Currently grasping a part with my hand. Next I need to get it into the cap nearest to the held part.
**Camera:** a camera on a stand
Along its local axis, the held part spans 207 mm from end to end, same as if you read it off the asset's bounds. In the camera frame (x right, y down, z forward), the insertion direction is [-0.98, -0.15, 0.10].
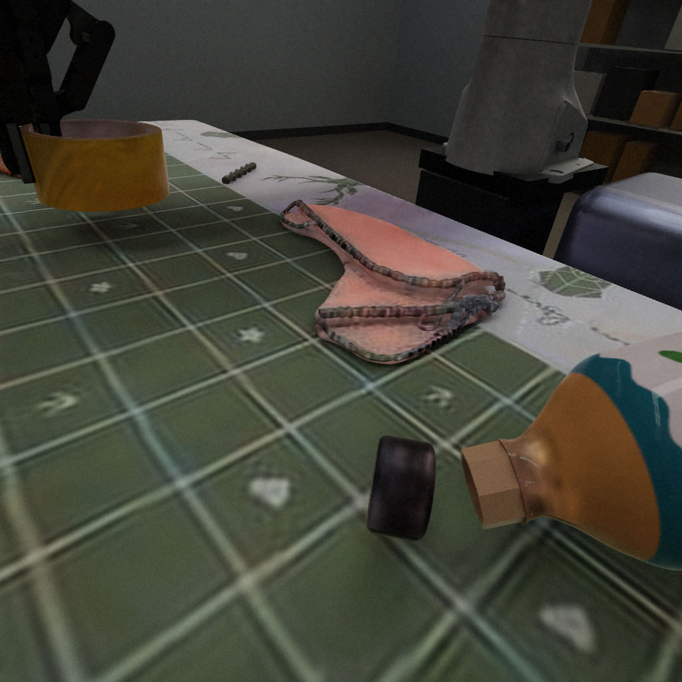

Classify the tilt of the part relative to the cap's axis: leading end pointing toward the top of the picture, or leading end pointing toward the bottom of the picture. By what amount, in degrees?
down, 22 degrees

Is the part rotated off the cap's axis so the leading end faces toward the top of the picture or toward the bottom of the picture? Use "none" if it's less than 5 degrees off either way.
down

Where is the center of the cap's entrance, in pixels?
[427, 491]

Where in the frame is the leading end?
[471, 488]

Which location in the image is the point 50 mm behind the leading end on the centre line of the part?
[636, 453]

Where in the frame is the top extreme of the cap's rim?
[432, 448]

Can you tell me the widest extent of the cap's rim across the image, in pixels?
87 px

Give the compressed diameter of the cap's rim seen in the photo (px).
11 px

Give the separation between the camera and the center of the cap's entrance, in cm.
15.2 cm

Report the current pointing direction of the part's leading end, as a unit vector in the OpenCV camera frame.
[-0.97, 0.24, 0.09]

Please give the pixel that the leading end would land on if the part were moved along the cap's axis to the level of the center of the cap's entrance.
[429, 480]

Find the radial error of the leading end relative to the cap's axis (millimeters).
3.2 mm
